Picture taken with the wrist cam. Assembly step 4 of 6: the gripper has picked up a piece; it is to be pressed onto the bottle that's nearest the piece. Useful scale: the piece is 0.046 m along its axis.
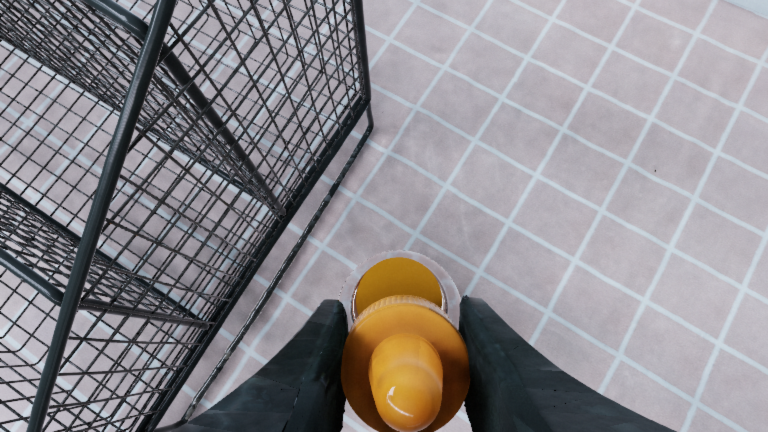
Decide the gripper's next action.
Tilt the piece's rear end 8° up in the image, pivoting on its lower end. Move the piece 15.1 mm up in the image. Then slide it straight on.
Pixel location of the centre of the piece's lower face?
x=403, y=354
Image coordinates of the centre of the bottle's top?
x=398, y=299
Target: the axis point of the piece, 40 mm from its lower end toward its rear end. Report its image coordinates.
x=406, y=395
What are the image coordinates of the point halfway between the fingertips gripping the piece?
x=402, y=327
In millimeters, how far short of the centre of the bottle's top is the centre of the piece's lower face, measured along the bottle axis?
Unclear from nearly end-on: probably 1 to 15 mm. A look from the side would settle it.
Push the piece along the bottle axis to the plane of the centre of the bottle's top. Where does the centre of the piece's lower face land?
x=403, y=353
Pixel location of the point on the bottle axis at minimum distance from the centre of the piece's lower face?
x=398, y=297
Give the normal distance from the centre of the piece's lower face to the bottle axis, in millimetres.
15.1 mm
